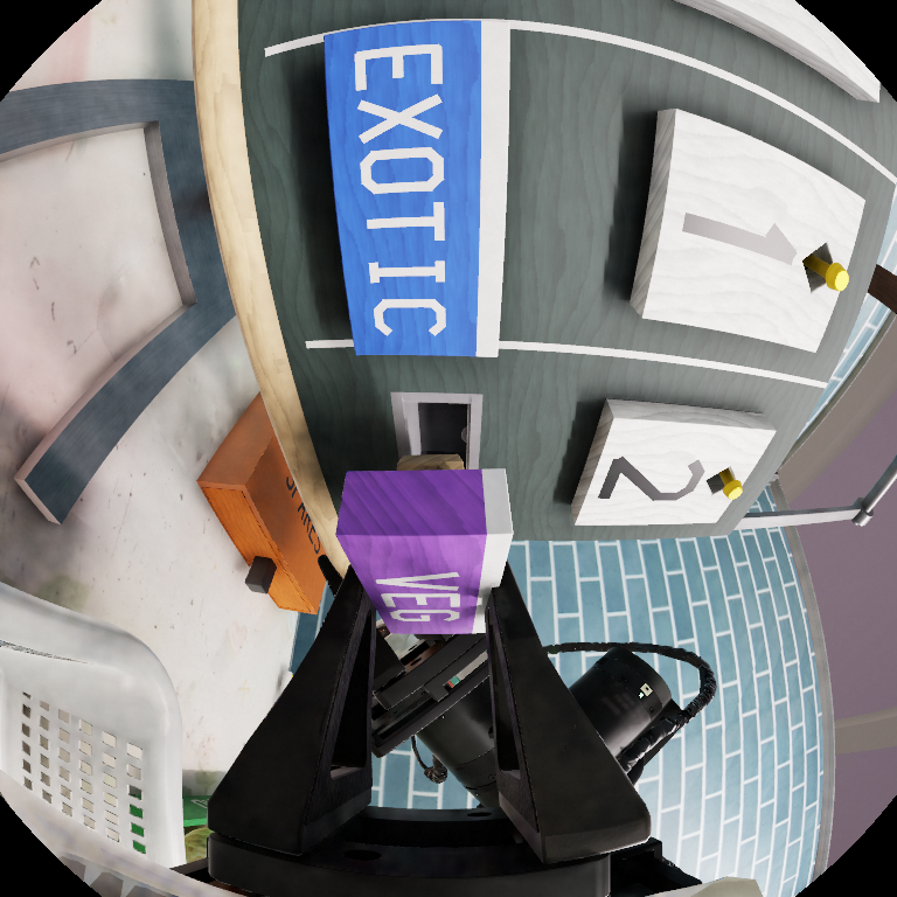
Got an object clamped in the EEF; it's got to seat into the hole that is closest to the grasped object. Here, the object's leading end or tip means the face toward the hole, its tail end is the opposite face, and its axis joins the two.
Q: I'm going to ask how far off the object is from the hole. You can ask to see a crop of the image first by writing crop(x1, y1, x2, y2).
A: crop(270, 390, 570, 690)
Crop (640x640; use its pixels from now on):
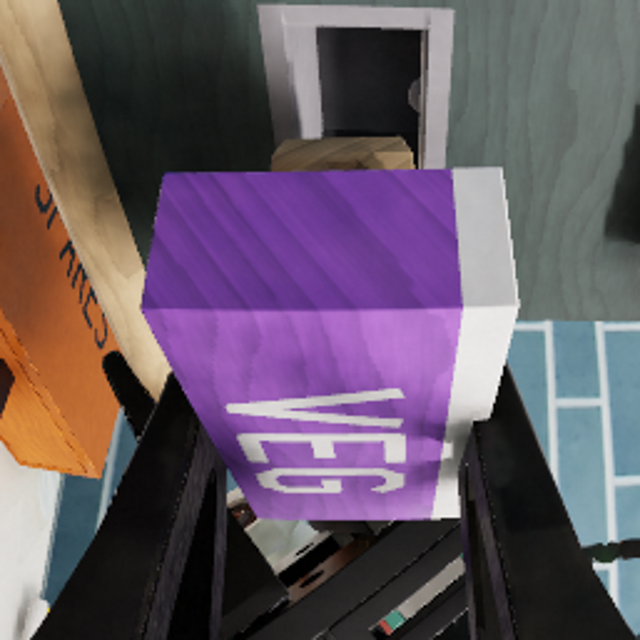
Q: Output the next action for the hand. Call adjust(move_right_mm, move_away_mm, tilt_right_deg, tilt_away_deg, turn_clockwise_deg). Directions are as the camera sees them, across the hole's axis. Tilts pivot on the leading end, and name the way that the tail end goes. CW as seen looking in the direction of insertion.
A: adjust(0.0, -1.9, -5, -5, 0)
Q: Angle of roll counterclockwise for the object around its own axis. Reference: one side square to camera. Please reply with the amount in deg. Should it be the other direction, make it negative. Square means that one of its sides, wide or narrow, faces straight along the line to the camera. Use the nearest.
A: 3
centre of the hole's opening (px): (359, 133)
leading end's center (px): (349, 218)
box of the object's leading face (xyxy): [281, 132, 405, 283]
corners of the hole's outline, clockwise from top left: (286, 26), (426, 30), (419, 220), (306, 215)
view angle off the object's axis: 55°
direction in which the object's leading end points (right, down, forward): [-0.01, -0.75, 0.66]
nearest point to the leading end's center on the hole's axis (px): (350, 209)
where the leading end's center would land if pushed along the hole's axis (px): (358, 141)
